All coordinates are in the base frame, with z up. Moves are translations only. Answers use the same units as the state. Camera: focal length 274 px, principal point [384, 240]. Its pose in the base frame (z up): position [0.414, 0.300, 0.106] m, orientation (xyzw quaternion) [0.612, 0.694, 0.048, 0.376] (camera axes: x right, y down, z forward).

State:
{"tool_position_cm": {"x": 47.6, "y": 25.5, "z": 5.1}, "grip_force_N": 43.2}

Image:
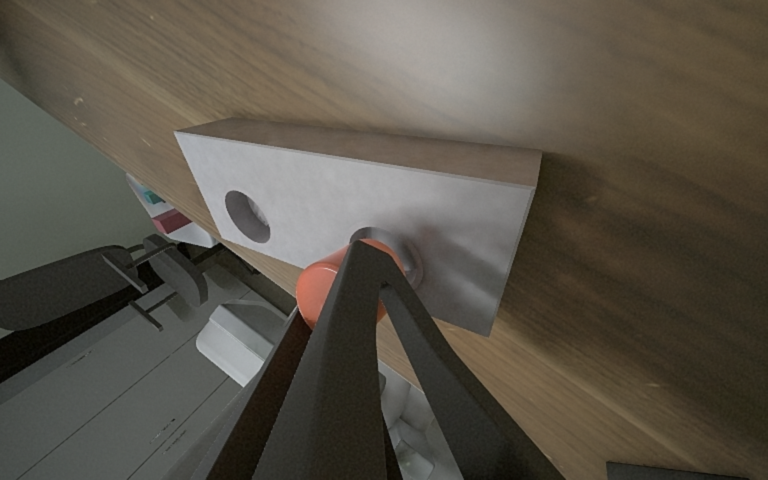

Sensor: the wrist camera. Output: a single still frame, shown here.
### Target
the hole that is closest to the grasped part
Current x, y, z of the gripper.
{"x": 47.6, "y": 25.5, "z": 5.1}
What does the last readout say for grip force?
43.2 N
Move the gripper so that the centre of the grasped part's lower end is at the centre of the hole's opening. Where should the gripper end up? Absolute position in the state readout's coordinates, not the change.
{"x": 47.7, "y": 25.4, "z": 4.1}
